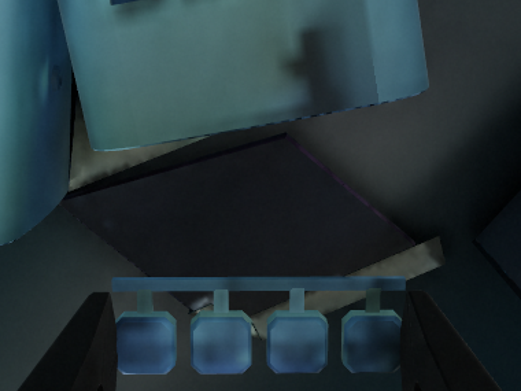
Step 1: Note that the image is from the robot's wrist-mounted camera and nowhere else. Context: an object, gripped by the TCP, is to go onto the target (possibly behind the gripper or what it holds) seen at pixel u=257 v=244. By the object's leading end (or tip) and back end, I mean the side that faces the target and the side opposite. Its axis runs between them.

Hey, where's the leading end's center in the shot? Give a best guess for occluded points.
[259, 321]
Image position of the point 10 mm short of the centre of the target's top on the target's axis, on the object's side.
[256, 254]
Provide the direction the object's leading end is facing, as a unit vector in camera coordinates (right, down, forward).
[-0.02, -0.19, 0.98]
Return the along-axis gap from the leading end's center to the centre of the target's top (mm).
99
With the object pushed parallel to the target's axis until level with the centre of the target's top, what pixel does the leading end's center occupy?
[261, 197]
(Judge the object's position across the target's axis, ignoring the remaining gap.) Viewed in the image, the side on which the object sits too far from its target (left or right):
Right
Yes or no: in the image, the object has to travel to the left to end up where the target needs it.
Yes
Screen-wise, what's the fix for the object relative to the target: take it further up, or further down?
Take it further down on the screen.
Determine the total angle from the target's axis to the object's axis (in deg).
2
